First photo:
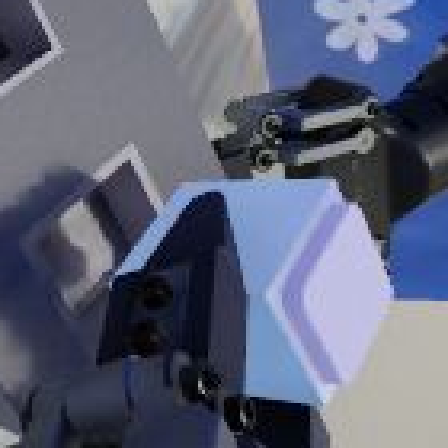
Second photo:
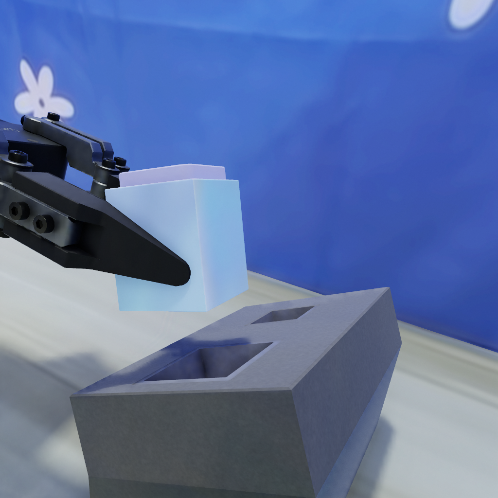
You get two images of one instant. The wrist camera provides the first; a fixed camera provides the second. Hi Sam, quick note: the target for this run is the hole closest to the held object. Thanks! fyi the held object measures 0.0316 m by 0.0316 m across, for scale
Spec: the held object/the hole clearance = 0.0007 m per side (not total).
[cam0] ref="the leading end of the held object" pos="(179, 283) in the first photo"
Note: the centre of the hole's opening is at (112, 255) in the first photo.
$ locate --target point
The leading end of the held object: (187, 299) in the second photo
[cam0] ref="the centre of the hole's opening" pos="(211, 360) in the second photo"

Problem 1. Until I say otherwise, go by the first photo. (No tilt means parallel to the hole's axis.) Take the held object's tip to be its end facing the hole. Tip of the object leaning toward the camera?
Yes

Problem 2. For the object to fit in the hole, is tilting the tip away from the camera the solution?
Yes

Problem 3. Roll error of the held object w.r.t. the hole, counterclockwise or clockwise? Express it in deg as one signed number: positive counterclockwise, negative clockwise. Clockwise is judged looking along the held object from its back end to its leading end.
+5

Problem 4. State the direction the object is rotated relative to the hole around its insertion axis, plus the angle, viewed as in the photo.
counterclockwise, 5°

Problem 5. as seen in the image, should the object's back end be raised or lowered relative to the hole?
it should be lowered.

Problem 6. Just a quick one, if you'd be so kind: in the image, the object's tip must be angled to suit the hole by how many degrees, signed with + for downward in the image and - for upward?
-6°

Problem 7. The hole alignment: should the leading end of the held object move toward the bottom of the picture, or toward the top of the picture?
Up

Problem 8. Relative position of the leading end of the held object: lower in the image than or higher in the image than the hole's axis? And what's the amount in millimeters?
3 mm lower

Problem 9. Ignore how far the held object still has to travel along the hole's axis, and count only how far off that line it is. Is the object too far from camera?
Yes

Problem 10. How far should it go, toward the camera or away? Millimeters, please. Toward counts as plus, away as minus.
+2 mm

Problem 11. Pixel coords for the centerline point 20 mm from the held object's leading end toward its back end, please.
(253, 288)

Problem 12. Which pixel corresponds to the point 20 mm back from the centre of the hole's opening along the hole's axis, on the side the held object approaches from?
(168, 265)

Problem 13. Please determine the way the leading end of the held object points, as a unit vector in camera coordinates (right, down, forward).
[-0.79, -0.07, 0.61]

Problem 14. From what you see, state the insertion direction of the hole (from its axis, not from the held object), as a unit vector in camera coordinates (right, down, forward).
[-0.71, -0.17, 0.69]

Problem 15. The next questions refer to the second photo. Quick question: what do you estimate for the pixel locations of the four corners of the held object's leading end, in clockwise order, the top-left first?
(118, 311), (172, 290), (249, 289), (206, 312)

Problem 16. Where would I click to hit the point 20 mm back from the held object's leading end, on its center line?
(181, 240)

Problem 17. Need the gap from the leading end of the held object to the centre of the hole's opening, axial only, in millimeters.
23

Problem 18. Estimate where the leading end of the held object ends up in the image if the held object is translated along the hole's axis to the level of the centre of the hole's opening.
(202, 364)

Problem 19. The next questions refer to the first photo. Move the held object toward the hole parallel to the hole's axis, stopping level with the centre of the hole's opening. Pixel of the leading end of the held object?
(116, 270)
